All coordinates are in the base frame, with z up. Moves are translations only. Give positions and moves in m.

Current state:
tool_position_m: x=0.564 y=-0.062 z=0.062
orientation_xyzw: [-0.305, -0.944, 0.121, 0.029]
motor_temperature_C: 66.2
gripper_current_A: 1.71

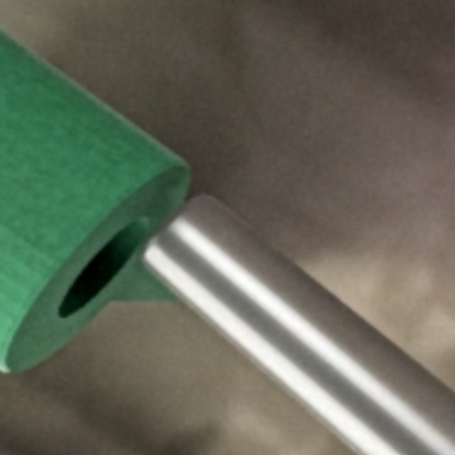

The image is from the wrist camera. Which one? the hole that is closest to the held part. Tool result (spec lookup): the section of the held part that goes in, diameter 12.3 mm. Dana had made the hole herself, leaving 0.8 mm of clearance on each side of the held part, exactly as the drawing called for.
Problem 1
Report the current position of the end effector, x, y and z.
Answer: x=0.564 y=-0.062 z=0.062
